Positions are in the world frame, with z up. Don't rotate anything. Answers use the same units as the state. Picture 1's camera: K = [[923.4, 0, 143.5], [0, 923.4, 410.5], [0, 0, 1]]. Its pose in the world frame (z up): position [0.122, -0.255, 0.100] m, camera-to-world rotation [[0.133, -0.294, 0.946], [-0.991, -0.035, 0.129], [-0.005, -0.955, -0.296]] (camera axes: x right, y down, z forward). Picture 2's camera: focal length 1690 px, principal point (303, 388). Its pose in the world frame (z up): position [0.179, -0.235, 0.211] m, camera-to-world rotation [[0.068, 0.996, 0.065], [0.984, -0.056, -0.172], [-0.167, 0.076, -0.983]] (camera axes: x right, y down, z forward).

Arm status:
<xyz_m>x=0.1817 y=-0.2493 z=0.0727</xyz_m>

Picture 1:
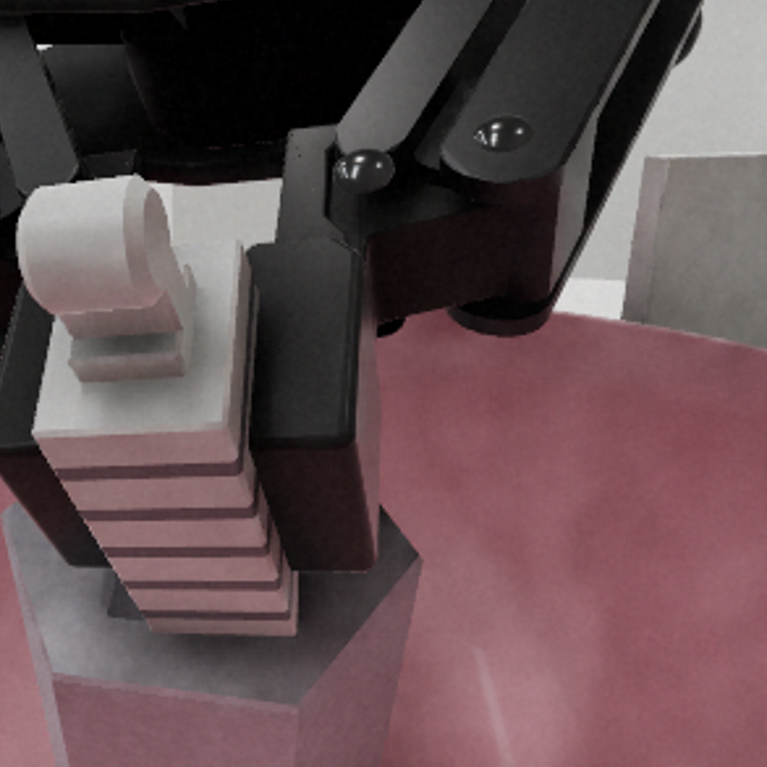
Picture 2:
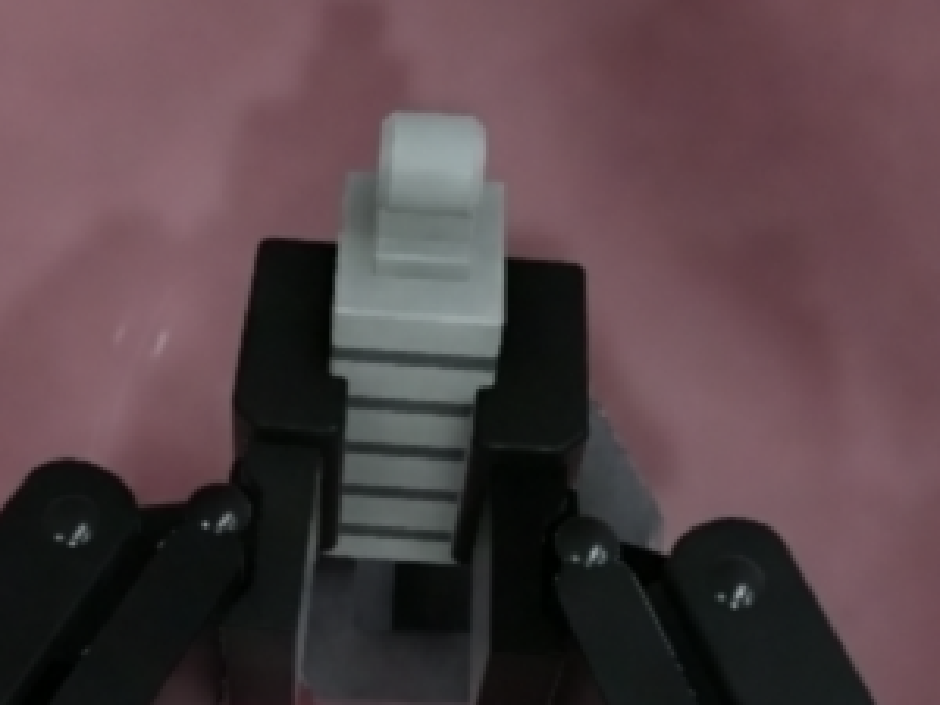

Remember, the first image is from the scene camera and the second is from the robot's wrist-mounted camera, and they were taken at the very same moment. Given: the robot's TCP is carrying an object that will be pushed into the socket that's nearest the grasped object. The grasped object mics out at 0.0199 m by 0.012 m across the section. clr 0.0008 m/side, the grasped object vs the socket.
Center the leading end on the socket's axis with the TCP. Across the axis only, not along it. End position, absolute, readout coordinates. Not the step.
x=0.1846 y=-0.2466 z=0.0739
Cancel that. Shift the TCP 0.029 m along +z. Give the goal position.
x=0.1817 y=-0.2493 z=0.1017
